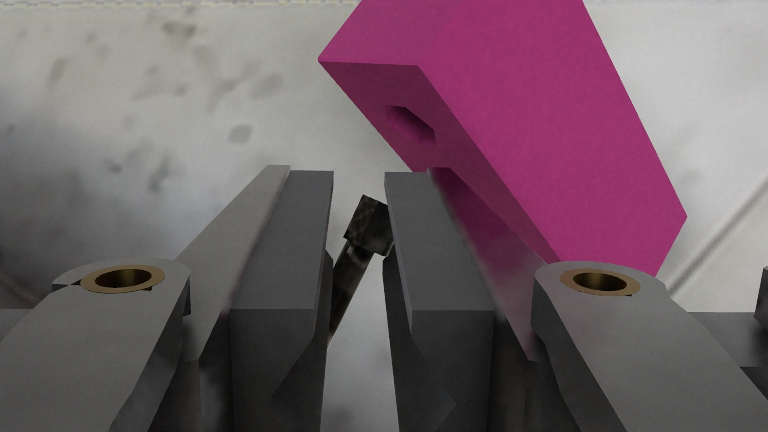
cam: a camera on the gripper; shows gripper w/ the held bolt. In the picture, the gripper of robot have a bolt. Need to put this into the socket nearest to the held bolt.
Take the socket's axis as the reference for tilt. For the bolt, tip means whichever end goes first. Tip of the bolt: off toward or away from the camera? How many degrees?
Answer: Toward, 14°
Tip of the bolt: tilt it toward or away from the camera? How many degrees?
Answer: Away, 14°
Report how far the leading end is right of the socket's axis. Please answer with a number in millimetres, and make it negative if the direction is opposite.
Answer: 4.4
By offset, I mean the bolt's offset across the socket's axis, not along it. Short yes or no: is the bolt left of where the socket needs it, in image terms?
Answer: No
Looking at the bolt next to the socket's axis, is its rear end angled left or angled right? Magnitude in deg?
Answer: 9° right
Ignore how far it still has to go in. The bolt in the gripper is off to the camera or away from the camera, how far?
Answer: To the camera, 3.1 mm.
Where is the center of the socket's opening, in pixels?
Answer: [410, 125]
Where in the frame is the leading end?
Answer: [385, 204]
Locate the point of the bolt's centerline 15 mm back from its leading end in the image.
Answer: [349, 280]
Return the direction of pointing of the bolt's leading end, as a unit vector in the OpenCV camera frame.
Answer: [0.43, -0.90, 0.01]
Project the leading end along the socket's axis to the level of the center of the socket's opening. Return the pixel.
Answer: [433, 134]
